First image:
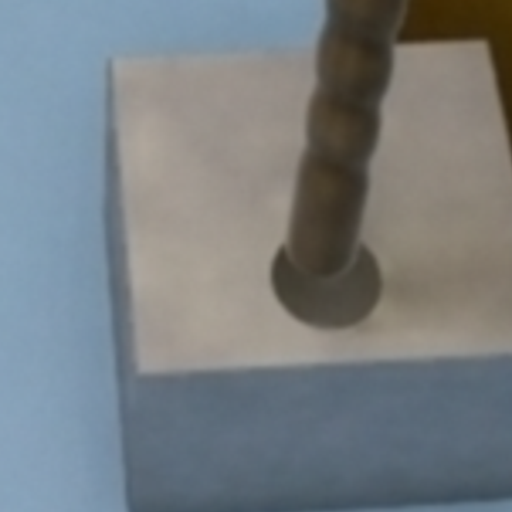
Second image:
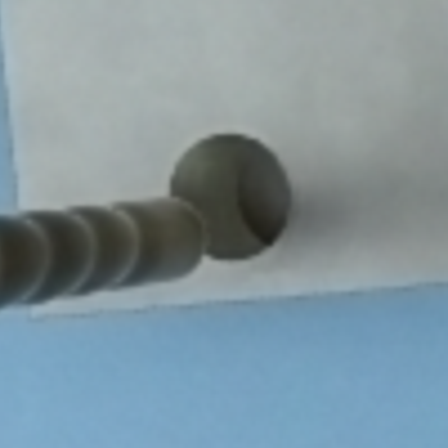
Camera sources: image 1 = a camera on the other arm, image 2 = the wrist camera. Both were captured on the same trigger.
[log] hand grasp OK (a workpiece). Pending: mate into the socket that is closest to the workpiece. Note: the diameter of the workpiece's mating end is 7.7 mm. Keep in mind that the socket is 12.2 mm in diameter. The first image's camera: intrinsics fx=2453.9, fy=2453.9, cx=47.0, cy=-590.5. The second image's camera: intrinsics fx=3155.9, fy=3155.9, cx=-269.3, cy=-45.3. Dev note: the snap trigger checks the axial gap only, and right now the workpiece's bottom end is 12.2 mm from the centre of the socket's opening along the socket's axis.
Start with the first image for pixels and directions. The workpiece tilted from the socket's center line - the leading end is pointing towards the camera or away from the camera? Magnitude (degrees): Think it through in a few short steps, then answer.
Leading end at (320, 248)
30 mm back along its center line: (348, 90)
If it were straight, that would be at (342, 88)
The difference has a component of 1.4 px towards the camera
At about 8.72 px/mm, that's 1.4 / 8.72 = 0.2 mm
Its tail end leans asin(0.2 / 30) = 0° that way
Answer: 0 degrees
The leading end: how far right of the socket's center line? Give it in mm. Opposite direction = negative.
-1.1
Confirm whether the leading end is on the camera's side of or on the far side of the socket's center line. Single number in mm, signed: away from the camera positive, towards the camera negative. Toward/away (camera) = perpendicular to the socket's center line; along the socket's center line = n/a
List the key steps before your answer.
The first image: leading end at (320, 248), socket at (326, 277)
The second image: leading end at (169, 238), socket at (229, 197)
Let g be the gap along the axis, d the offset away from the first image's camera, and s the offset to the right in the first image
s ≈ -1.1 mm
In the first image it looks 2.8 mm out along the axis: 0.5 g + 0.87 d = 2.8
In the second image it looks 3.4 mm across the axis (down is positive): -0.97 d + 0.24 s = 3.4
Solving: g = 12.2 mm, d = -3.8 mm
Answer: -3.8
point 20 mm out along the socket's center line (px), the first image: (340, 179)
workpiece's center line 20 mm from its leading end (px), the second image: (96, 248)
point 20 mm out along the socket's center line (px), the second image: (158, 202)
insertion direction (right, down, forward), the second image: [0.46, 0.05, 0.89]
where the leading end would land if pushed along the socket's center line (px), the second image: (212, 234)
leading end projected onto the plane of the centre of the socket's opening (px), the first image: (312, 306)
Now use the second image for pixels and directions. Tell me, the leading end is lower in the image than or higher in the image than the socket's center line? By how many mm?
3.4 mm lower
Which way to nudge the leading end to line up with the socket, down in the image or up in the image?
up
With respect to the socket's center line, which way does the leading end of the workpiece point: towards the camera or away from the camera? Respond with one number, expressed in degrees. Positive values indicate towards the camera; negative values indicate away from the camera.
-1
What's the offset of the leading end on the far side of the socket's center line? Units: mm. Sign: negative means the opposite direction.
2.0
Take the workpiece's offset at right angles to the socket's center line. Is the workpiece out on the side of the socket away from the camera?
Yes
